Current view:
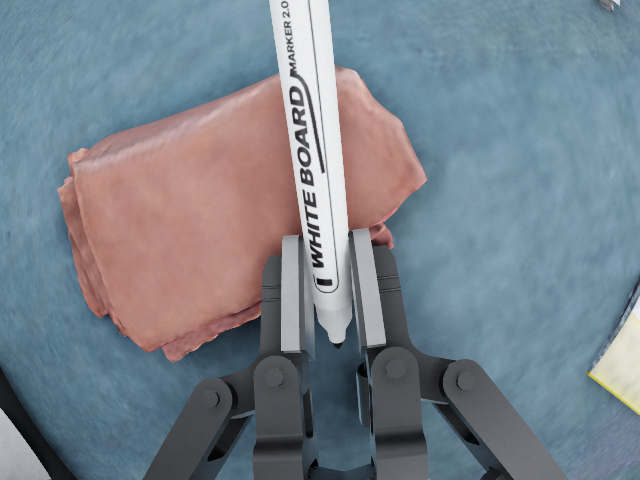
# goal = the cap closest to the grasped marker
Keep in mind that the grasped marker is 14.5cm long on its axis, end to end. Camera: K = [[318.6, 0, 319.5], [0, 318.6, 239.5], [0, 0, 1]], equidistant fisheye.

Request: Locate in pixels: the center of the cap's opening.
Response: [373, 368]

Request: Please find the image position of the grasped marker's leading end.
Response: [338, 347]

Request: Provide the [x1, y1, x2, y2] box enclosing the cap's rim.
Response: [358, 360, 388, 378]

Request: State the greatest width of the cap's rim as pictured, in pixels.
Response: 31 px

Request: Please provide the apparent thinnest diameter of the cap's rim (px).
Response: 18 px

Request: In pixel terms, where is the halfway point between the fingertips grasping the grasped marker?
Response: [329, 264]

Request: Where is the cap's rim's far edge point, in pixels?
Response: [372, 360]

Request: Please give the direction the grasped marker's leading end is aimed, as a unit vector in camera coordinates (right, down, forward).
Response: [0.11, 0.88, 0.46]

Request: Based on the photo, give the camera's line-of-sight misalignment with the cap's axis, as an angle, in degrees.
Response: 53 degrees

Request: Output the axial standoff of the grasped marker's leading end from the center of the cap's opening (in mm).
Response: 12.2 mm

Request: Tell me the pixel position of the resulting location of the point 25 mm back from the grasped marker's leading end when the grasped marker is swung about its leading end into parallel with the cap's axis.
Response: [331, 291]

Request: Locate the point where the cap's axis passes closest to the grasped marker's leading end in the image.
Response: [372, 345]

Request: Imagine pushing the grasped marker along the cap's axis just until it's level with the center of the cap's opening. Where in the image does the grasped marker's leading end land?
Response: [341, 371]

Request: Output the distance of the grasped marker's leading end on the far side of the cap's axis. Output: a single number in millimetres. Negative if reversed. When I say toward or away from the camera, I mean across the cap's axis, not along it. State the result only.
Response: 0.6

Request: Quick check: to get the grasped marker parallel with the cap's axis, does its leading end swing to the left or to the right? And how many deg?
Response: Right, 1 degree

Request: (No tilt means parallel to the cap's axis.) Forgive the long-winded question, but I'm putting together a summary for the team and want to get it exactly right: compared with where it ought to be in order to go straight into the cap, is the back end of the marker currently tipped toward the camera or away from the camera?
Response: Toward

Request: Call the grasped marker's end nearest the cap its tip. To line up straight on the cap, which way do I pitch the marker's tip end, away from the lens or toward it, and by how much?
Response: Toward the lens, 14°

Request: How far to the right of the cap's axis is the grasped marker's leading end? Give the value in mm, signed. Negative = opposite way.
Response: -13.6

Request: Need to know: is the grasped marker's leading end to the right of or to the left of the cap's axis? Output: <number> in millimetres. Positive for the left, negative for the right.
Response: 13.6
